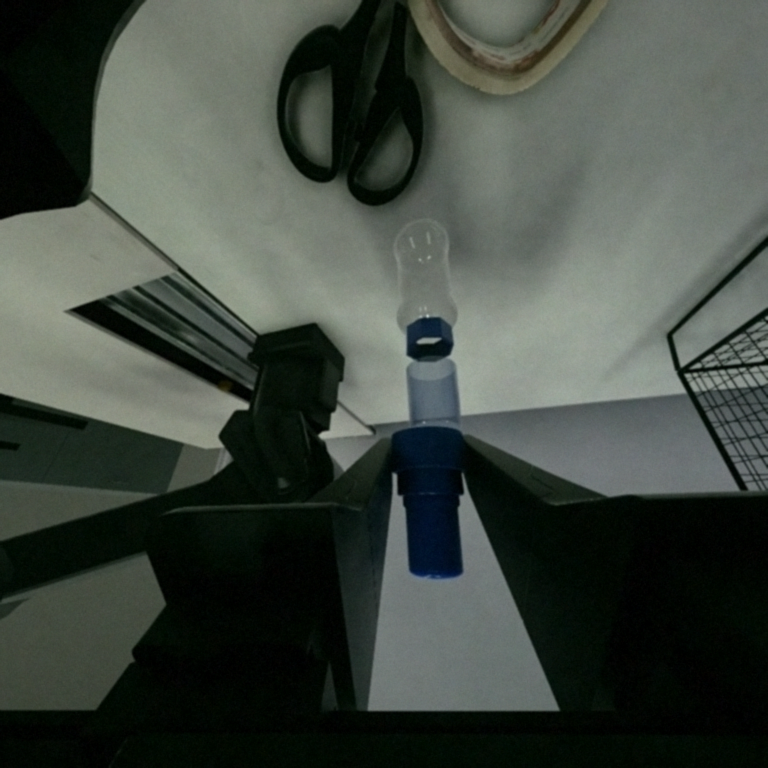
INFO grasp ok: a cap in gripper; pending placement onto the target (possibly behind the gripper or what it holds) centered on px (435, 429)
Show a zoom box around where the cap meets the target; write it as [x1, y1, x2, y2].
[350, 350, 620, 620]
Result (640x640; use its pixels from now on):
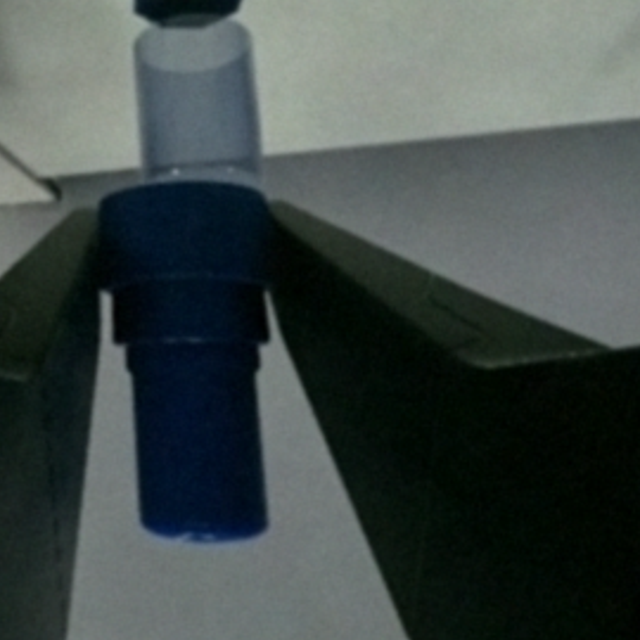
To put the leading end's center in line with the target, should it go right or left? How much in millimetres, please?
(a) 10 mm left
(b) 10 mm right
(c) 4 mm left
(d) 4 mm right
d
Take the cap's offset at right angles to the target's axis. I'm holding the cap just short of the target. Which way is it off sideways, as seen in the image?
Left.
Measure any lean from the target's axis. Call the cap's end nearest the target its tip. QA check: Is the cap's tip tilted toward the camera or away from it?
The tip is tilted 2° toward the camera.
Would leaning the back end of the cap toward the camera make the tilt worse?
No
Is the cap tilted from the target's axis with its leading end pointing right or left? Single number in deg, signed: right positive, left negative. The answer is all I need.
-1
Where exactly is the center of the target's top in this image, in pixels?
(203, 189)
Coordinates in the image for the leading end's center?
(180, 203)
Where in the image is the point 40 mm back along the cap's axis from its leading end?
(200, 485)
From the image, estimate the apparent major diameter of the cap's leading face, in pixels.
170 px
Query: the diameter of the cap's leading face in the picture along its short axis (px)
44 px
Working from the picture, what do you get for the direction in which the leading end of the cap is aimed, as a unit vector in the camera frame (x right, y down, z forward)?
[0.00, -0.90, 0.44]
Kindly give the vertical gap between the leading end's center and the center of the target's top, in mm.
3 mm
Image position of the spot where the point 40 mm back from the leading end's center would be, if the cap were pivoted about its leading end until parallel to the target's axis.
(197, 486)
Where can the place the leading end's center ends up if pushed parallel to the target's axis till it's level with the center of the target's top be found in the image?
(179, 187)
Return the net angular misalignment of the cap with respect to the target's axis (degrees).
2°
